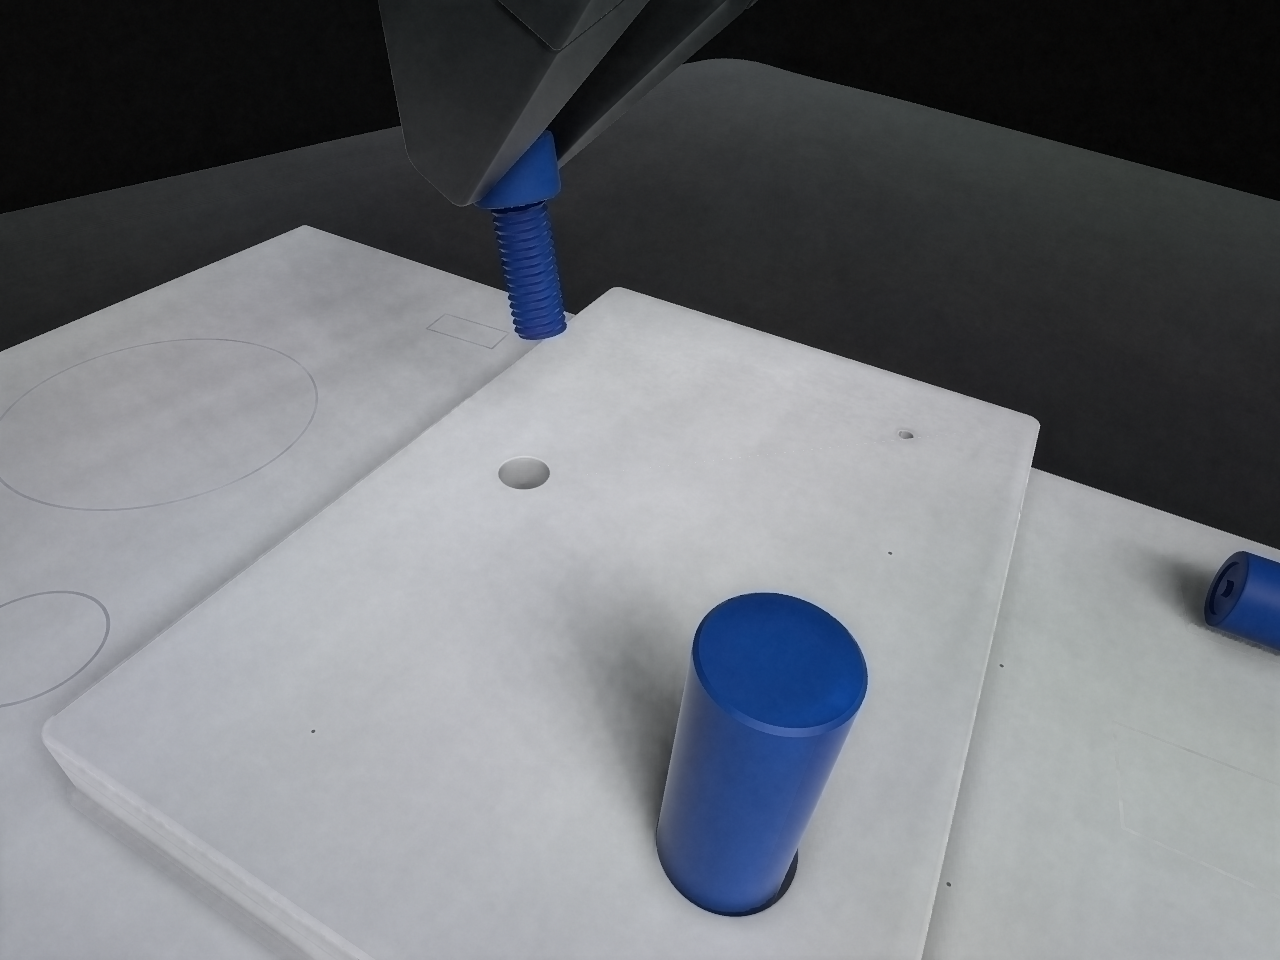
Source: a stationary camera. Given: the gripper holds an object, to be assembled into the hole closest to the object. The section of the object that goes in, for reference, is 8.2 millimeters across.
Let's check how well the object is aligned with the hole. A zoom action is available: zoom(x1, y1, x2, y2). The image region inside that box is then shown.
zoom(400, 100, 870, 570)
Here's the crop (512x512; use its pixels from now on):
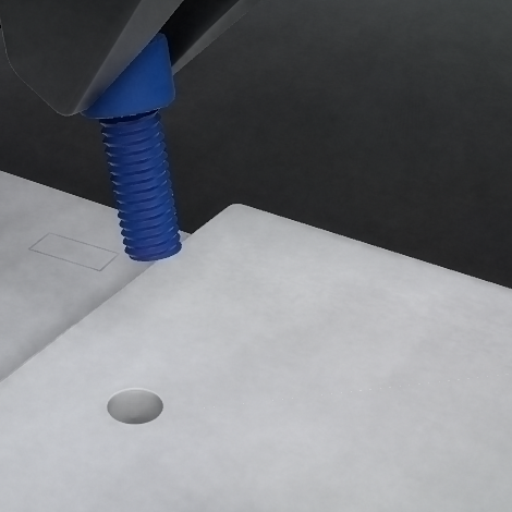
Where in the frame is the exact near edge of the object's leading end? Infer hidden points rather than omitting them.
[153, 261]
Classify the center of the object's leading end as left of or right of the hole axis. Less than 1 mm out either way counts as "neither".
Right
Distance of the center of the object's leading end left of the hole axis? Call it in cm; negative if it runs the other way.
-0.3
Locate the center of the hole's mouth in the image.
[135, 405]
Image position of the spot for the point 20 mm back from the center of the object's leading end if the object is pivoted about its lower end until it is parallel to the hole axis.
[153, 114]
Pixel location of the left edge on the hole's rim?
[107, 405]
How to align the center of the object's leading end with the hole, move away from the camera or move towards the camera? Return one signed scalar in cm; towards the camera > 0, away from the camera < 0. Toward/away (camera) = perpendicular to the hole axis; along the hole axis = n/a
-0.1
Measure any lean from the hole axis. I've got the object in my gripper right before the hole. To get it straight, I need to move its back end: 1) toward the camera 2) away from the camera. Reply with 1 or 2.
1
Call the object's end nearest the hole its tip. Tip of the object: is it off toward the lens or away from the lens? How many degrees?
Toward the lens, 9°
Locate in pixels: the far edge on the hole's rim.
[135, 388]
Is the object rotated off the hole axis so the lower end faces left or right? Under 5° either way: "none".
Right
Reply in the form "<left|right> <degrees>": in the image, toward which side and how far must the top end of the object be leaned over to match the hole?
right 10
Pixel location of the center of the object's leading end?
[153, 250]
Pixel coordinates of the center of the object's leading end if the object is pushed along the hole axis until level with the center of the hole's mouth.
[154, 407]
